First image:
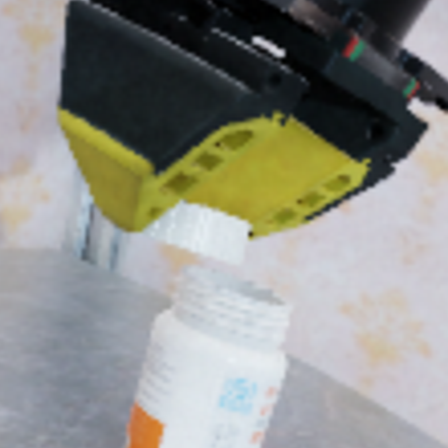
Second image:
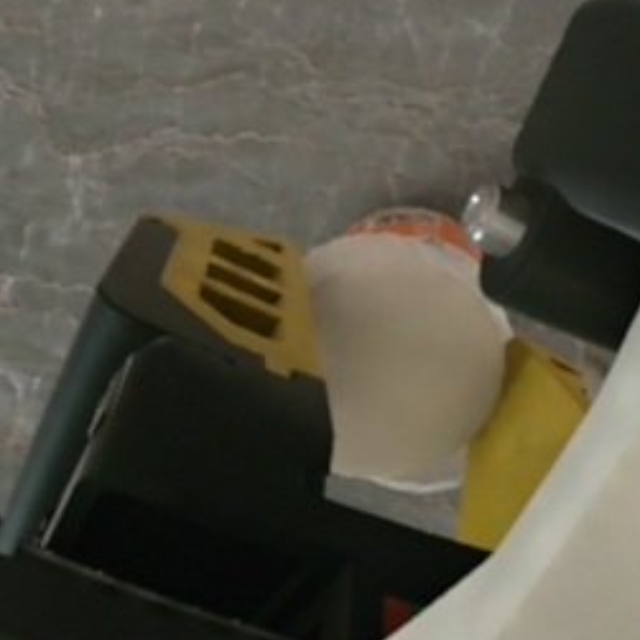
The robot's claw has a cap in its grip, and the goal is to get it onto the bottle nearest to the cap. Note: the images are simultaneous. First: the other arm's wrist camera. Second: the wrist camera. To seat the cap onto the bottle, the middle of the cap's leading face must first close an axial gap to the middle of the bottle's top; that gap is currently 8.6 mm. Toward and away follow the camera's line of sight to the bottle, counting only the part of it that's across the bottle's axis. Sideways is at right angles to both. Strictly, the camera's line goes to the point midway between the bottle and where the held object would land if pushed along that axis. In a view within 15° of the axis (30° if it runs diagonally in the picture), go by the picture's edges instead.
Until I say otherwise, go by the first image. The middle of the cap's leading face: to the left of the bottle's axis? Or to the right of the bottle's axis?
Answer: left

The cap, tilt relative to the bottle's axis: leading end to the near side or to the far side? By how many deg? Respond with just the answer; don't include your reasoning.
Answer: 8° to the near side
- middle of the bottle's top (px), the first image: [237, 284]
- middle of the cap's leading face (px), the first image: [173, 243]
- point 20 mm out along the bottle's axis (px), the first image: [251, 230]
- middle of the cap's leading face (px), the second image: [372, 341]
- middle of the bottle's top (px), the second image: [425, 419]
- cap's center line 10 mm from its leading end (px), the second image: [380, 365]
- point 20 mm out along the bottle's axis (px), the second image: [432, 472]
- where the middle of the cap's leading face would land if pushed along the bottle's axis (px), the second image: [371, 323]
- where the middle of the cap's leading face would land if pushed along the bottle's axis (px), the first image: [167, 267]

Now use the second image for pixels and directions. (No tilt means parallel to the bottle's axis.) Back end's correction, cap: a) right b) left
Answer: b

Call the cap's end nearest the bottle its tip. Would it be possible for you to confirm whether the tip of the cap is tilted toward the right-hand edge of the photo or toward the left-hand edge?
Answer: It is tilted toward the left-hand edge.
